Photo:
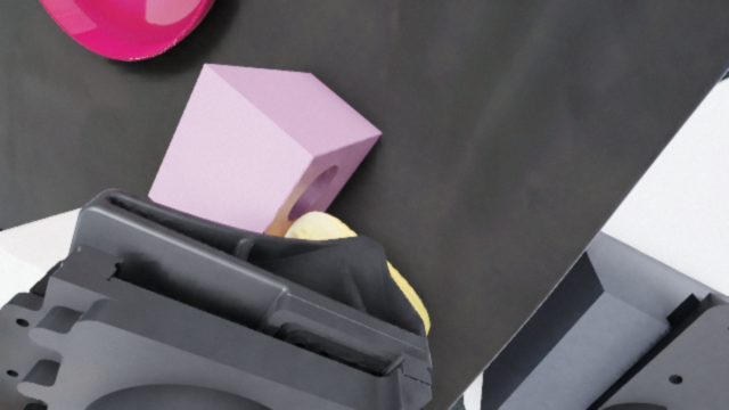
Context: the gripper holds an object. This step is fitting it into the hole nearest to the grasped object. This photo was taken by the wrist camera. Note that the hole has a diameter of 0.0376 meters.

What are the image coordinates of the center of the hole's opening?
(313, 193)

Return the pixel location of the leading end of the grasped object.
(292, 225)

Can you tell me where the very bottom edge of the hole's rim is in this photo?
(288, 221)

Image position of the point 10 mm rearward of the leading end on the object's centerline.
(307, 238)

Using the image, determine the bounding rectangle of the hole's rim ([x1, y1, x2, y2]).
[287, 164, 337, 221]

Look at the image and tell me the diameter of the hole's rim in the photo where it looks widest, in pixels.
74

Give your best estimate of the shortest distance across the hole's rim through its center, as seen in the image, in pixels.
16

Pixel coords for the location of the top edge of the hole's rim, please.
(338, 166)

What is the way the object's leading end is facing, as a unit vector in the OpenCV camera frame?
[-0.77, -0.63, 0.09]

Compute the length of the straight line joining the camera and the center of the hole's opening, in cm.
18.8 cm

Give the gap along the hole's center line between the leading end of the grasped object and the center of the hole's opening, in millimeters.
2.8

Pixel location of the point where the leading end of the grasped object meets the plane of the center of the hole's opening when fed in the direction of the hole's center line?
(288, 222)

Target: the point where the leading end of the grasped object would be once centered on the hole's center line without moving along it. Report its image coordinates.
(317, 196)
